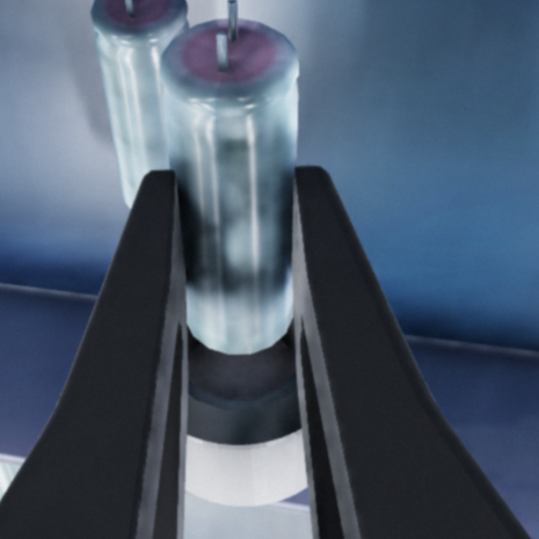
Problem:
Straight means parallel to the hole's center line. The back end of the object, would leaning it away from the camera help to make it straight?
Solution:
No

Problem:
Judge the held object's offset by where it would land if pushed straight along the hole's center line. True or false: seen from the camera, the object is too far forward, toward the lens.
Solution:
False

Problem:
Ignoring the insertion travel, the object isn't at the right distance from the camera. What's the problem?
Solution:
It's too far from the camera.
